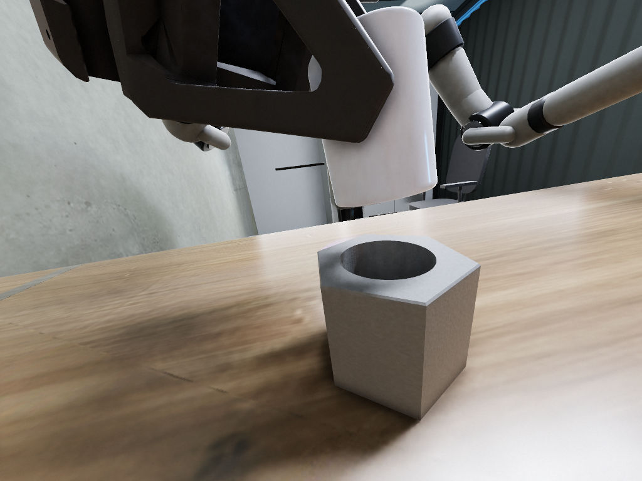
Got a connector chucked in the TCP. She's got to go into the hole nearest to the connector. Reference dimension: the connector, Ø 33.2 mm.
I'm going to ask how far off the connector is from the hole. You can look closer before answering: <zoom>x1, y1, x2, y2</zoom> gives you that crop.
<zoom>250, 60, 520, 330</zoom>
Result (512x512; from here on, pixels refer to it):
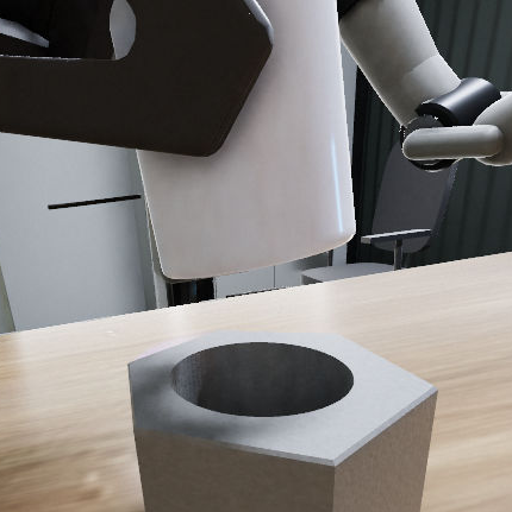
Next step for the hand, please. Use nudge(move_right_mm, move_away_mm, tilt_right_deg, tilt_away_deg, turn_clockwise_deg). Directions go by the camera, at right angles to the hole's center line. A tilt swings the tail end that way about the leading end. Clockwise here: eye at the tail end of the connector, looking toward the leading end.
nudge(0.0, 0.2, 7, -2, 0)
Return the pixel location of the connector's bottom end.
(252, 258)
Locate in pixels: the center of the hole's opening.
(255, 371)
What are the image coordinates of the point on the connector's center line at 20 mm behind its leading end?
(234, 142)
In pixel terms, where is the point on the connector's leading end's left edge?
(166, 276)
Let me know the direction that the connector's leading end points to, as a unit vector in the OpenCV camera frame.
[0.23, 0.94, 0.25]
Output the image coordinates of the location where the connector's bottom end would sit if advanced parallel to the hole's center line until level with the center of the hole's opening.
(255, 372)
